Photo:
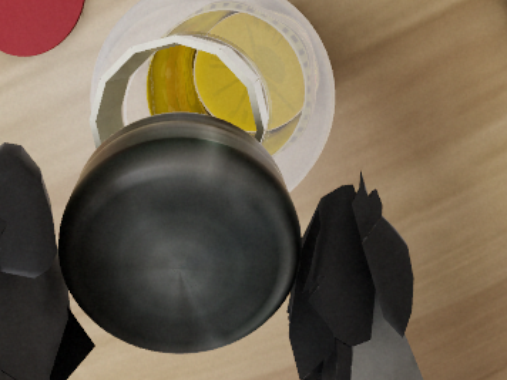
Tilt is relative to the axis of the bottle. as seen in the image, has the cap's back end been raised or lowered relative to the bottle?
it's been lowered.
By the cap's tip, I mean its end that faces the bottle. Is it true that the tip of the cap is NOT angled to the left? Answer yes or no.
no
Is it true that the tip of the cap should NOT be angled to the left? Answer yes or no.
yes
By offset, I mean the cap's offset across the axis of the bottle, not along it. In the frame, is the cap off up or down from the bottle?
down
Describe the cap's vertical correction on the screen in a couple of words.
Move it up
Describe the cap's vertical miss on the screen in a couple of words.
Too far down
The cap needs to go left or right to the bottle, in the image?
Left
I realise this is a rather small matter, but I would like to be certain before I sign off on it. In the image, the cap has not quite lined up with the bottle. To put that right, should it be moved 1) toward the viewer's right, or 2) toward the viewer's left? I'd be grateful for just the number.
2
